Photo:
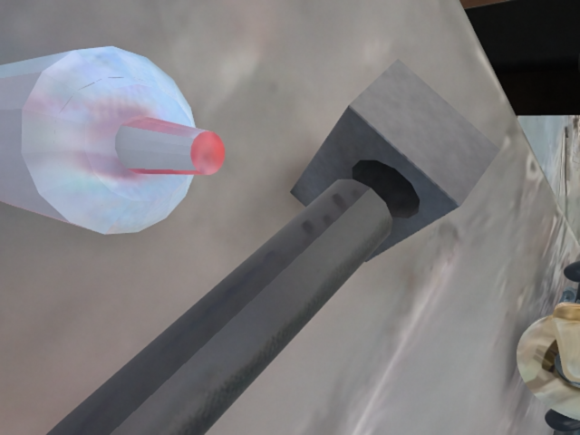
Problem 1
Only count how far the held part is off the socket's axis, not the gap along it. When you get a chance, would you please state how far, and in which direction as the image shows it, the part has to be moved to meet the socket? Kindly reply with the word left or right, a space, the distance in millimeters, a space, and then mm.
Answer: right 3 mm

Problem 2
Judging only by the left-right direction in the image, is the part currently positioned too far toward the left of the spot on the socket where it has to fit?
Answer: Yes

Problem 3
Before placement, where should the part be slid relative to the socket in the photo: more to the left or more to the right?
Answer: It should be slid more to the right.

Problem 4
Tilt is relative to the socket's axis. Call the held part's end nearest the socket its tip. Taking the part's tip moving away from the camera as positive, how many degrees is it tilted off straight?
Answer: 7°

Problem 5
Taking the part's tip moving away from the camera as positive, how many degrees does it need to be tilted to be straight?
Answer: -7°

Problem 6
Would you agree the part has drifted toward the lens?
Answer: No

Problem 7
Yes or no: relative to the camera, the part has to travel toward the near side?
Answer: Yes

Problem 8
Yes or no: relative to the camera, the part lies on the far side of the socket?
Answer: Yes
